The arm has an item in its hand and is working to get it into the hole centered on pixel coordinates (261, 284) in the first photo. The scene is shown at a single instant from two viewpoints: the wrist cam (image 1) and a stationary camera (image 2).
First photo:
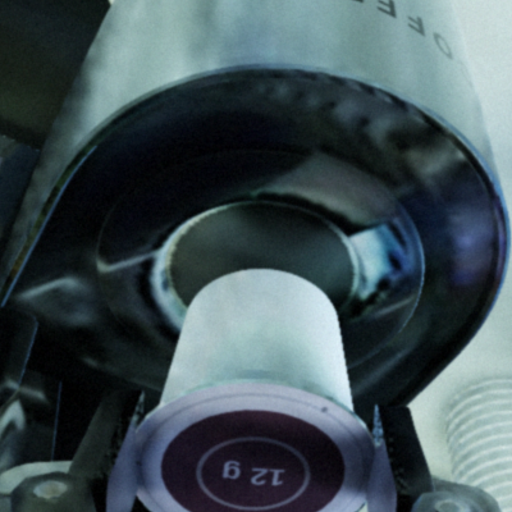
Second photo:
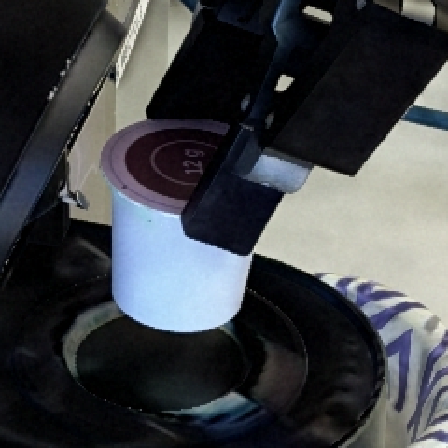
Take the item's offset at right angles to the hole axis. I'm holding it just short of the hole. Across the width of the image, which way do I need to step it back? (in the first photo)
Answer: To the left.
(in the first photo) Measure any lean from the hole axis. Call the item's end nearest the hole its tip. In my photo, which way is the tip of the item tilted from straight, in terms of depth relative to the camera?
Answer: Away from the camera
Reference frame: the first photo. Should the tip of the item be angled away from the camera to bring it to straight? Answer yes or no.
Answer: no
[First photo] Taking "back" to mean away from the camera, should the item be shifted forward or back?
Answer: back
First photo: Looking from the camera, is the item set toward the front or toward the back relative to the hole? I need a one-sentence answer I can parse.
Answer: It is set toward the front.
